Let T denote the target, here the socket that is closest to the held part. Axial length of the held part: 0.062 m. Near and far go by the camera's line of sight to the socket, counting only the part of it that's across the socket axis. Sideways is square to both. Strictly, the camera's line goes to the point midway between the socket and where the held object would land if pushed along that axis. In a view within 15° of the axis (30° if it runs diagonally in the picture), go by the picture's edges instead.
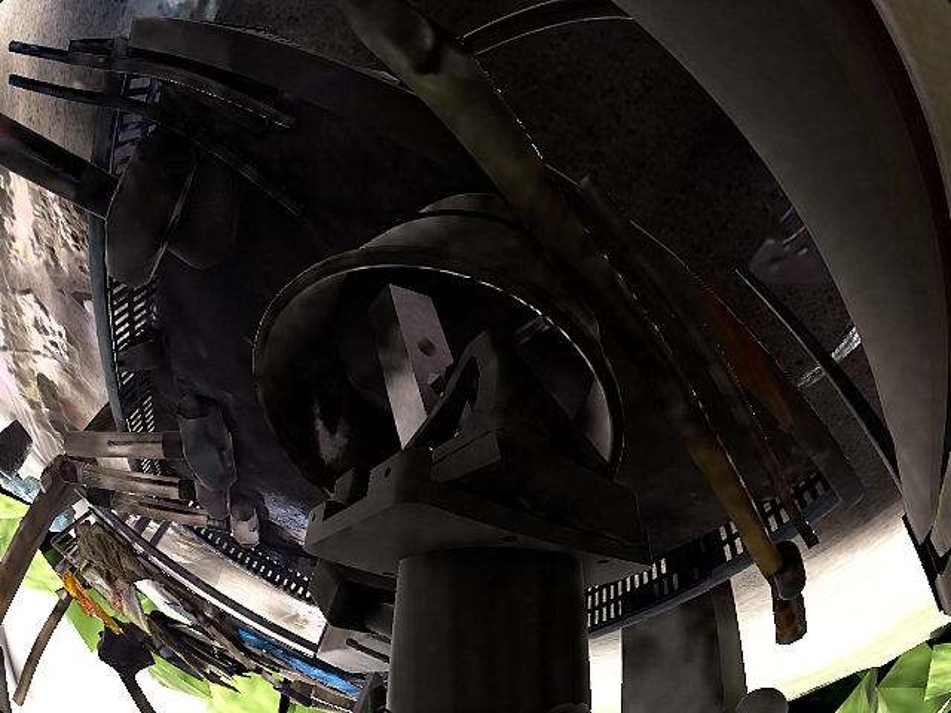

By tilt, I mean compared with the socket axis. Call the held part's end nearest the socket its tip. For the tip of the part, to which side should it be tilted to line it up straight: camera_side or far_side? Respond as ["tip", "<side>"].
["tip", "camera_side"]

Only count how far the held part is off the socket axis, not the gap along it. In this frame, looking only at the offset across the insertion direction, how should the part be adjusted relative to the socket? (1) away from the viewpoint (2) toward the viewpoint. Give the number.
2

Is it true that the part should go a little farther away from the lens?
No

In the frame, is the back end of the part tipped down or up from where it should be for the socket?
down
